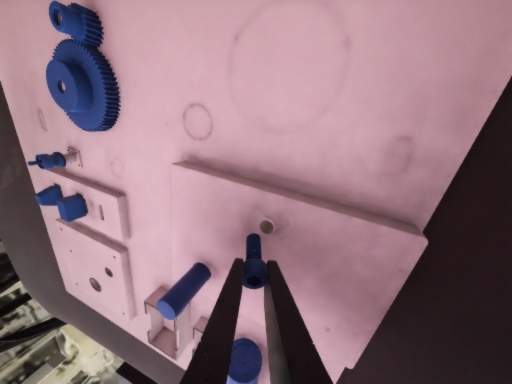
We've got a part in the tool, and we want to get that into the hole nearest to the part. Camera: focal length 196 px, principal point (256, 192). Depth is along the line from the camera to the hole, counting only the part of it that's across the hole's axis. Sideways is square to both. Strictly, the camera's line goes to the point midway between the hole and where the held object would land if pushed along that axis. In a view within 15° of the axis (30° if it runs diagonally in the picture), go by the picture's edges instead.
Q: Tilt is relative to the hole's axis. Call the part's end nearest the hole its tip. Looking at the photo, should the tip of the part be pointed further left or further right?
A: It should be pointed further right.

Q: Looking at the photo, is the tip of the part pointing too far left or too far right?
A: It's pointing too far left.

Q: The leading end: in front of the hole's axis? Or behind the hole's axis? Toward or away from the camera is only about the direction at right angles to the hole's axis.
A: behind

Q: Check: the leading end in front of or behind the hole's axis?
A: behind

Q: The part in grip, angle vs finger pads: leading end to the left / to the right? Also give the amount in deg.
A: right, 1°
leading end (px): (253, 237)
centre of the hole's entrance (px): (266, 227)
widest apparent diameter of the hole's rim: 15 px
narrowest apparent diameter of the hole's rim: 12 px
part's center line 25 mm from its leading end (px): (254, 275)
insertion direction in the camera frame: [0.37, -0.31, 0.87]
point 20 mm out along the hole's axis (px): (253, 245)
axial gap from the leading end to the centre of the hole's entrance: 9.0 mm
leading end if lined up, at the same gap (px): (261, 234)
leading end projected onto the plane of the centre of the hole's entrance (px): (259, 230)
